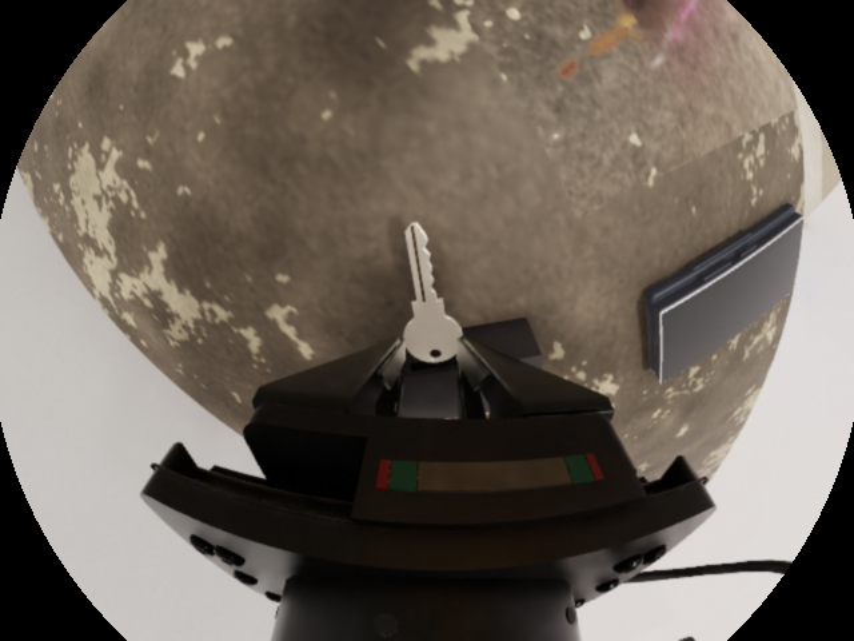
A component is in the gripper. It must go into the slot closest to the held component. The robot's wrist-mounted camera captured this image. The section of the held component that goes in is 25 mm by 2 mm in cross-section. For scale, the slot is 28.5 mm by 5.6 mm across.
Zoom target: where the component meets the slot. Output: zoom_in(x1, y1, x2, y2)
zoom_in(270, 210, 560, 500)
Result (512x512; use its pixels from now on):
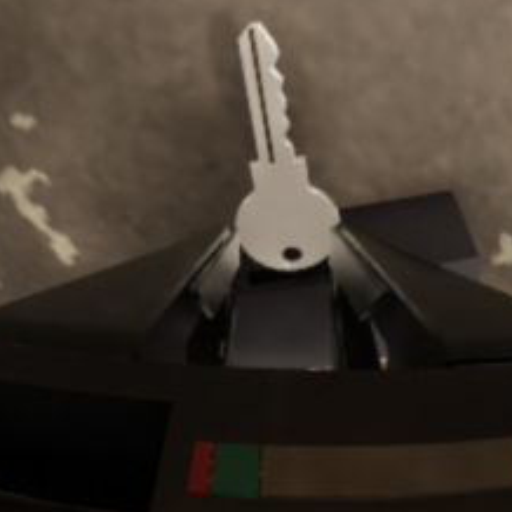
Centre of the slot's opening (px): (296, 272)
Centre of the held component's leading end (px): (294, 268)
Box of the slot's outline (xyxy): [245, 257, 349, 286]
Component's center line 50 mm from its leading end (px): (262, 76)
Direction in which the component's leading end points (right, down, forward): [0.15, 0.86, 0.49]

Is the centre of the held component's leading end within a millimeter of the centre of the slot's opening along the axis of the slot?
No
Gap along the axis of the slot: 8.2 mm
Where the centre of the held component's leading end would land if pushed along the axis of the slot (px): (300, 290)
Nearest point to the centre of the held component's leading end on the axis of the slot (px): (290, 249)

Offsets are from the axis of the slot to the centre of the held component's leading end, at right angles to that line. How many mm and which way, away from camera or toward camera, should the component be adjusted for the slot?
7.4 mm away from the camera.

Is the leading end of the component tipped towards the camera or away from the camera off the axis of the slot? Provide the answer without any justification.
Towards

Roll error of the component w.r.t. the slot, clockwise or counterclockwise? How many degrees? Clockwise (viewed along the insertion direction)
Clockwise, 1°

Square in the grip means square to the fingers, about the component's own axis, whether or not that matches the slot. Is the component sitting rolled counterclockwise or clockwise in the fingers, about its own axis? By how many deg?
Clockwise, 1°
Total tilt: 7°
